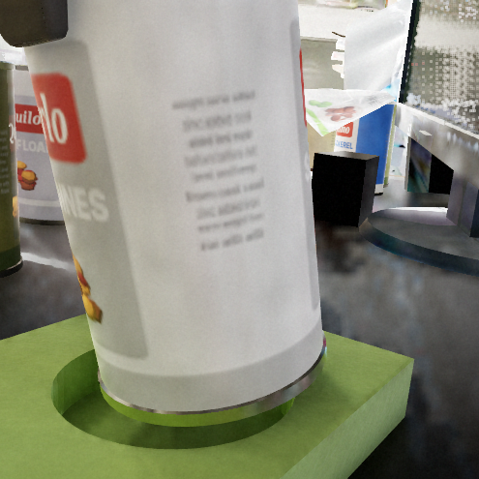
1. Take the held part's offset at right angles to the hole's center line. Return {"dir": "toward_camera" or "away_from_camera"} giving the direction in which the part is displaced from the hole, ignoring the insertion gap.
{"dir": "away_from_camera"}
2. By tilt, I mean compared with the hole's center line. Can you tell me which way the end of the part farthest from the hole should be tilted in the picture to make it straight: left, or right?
Right
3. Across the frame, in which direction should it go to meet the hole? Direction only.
left
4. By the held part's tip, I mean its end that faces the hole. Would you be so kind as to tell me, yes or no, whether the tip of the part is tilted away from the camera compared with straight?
Yes
